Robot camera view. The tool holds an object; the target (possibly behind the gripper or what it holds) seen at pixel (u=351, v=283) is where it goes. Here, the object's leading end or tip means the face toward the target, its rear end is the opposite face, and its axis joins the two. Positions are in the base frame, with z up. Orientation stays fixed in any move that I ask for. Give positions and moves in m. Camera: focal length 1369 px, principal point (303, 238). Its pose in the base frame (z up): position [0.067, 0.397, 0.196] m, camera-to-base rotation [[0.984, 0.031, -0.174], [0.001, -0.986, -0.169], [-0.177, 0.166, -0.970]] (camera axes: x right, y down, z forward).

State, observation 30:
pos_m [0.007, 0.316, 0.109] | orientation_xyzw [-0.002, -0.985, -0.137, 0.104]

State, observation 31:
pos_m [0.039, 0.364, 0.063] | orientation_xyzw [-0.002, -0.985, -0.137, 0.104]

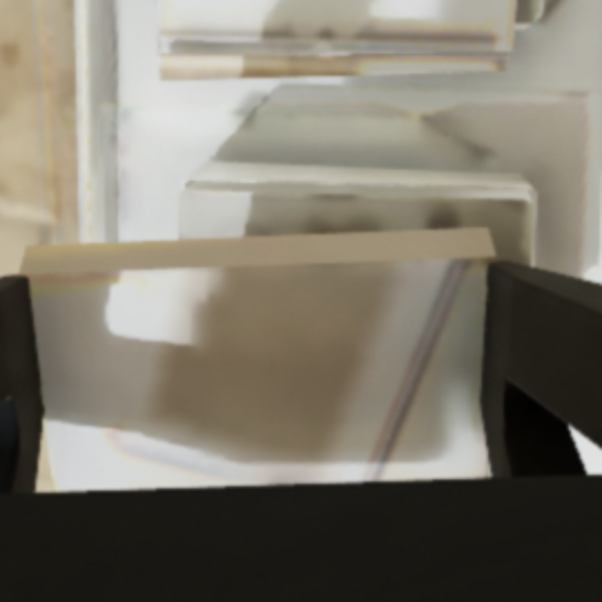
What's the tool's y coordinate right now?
0.364 m
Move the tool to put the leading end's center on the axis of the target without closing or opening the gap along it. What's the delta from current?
[0.004, 0.000, 0.000]
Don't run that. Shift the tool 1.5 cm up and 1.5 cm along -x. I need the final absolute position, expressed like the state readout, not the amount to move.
[0.024, 0.364, 0.078]
